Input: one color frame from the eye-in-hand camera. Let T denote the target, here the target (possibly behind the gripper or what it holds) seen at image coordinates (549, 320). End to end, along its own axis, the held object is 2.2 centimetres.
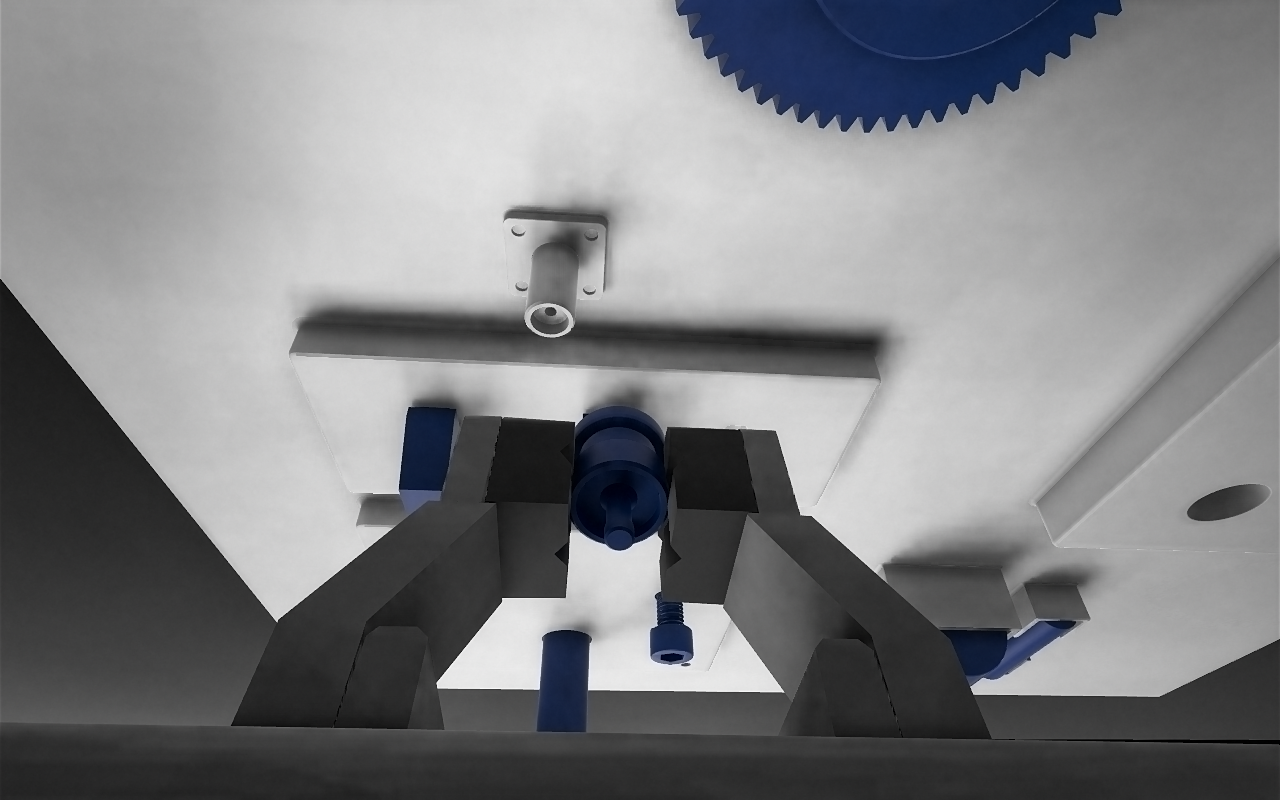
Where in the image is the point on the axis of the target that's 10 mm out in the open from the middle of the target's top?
(545, 365)
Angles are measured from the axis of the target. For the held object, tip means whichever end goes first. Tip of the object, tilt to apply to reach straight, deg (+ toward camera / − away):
24°
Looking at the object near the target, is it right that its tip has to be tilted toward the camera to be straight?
Yes
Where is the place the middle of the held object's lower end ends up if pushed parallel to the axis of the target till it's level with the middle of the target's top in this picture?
(618, 340)
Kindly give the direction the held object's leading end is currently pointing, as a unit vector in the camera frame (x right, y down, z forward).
[-0.04, -0.44, 0.90]
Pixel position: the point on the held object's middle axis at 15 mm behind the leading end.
(618, 506)
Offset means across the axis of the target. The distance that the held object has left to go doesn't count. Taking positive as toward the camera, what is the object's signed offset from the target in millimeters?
-3.6 mm
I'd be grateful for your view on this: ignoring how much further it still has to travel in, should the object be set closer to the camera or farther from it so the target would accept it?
closer
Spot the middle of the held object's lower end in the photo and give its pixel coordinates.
(617, 448)
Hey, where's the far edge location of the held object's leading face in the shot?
(614, 489)
